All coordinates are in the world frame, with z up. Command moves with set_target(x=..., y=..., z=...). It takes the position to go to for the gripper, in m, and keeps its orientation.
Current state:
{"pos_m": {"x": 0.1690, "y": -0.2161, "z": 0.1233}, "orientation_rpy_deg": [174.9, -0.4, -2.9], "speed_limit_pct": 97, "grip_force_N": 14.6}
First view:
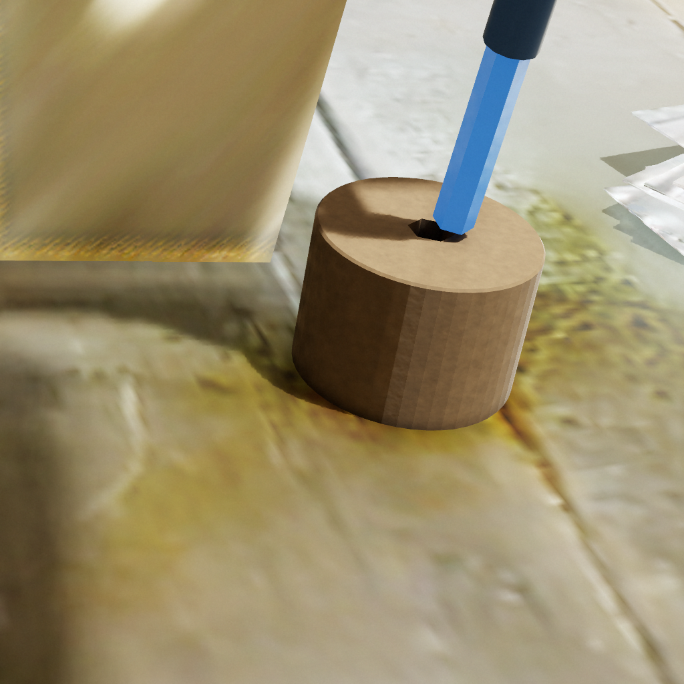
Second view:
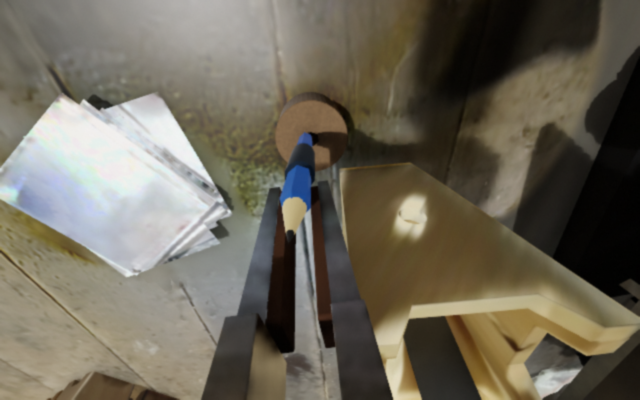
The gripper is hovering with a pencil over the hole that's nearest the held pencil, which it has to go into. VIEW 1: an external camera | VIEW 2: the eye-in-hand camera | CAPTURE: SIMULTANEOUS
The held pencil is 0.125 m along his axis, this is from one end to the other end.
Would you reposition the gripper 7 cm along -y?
set_target(x=0.1690, y=-0.2861, z=0.1233)

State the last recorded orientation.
[174.9, -0.4, -2.9]
